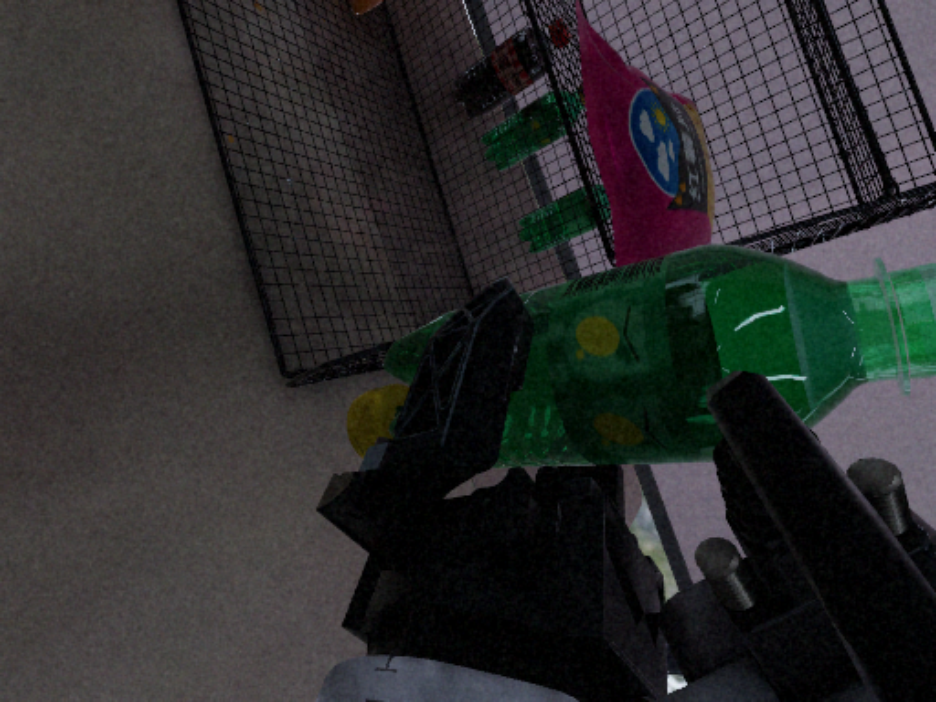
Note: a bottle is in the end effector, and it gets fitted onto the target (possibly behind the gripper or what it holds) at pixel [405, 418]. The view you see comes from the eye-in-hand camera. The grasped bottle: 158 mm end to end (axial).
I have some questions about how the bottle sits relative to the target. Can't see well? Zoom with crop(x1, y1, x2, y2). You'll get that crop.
crop(290, 90, 730, 530)
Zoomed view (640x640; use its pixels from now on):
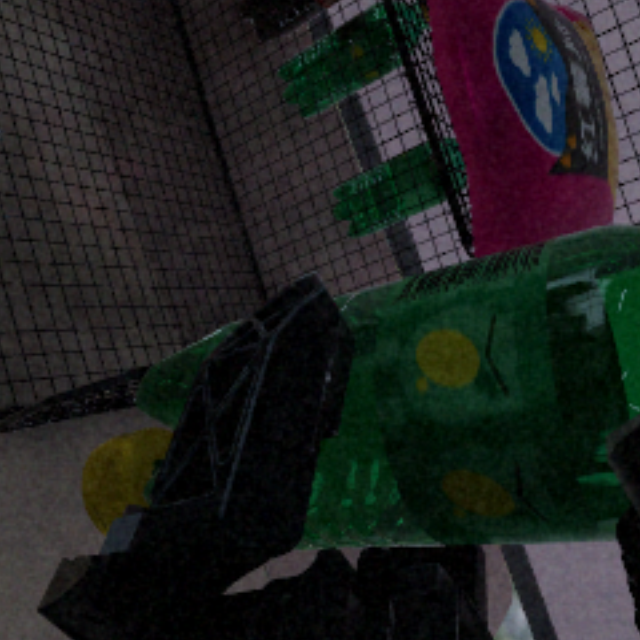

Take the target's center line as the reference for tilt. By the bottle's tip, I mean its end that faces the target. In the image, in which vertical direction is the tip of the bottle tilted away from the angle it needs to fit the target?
Up

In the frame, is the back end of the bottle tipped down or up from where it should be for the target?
down

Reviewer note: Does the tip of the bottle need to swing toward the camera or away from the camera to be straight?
The tip needs to swing 2° toward the camera.

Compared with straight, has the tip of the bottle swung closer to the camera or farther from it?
farther

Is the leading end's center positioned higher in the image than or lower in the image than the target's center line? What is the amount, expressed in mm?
6.6 mm higher

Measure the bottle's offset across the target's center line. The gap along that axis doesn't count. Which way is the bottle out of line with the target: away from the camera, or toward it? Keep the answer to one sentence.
It is out of line away from the camera.

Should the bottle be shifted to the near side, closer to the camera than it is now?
Yes

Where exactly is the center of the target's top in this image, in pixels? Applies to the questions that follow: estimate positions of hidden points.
(167, 478)

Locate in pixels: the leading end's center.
(198, 443)

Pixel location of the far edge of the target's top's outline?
(200, 467)

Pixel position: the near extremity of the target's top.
(129, 490)

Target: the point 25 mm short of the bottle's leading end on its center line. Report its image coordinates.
(273, 432)

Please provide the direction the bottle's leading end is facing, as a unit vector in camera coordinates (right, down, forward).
[-0.80, 0.16, 0.58]

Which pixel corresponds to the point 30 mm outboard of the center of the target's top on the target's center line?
(255, 453)

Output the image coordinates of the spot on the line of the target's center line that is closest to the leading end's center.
(185, 473)

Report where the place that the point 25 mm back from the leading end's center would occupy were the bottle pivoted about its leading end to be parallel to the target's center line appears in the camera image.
(271, 420)

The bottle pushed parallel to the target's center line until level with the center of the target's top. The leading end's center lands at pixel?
(180, 449)
